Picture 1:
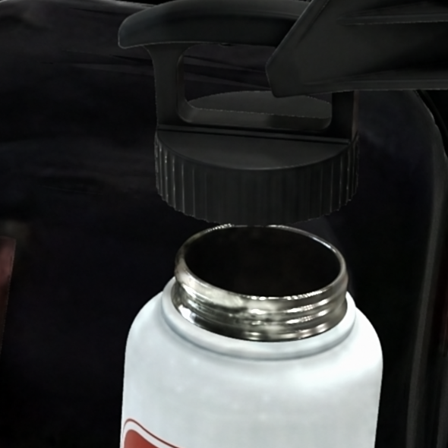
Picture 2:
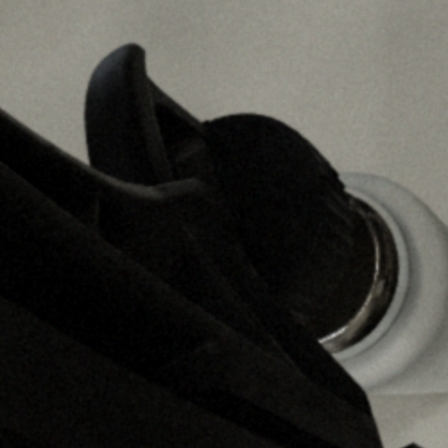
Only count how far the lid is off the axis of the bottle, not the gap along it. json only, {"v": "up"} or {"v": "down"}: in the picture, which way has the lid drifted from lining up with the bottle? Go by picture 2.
{"v": "up"}
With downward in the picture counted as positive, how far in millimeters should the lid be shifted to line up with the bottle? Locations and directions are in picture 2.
+1 mm
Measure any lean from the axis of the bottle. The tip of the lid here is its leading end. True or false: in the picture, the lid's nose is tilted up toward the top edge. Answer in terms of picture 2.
False
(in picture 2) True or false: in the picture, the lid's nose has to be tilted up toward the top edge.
True
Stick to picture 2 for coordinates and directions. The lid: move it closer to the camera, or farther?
Closer
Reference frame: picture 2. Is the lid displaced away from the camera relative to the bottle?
Yes
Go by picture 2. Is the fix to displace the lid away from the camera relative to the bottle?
No
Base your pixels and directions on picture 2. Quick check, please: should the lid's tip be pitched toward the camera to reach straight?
No
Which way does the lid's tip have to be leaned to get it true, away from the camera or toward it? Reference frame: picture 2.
Away
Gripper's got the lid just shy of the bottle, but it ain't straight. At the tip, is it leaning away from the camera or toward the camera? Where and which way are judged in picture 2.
Toward
